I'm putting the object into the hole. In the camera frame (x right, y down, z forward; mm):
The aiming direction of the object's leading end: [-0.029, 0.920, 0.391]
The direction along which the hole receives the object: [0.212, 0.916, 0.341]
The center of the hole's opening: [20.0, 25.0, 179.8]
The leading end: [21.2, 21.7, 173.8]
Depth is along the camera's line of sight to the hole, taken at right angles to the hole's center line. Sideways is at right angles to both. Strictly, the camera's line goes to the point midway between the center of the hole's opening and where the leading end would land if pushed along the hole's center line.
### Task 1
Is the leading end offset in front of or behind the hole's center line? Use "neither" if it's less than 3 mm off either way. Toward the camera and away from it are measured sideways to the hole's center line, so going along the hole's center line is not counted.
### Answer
In front

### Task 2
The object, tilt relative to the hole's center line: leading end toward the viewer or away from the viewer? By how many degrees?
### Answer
2° away

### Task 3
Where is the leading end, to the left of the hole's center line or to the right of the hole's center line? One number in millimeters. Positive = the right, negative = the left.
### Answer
+2

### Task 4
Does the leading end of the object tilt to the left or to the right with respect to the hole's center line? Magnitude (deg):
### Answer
14° left
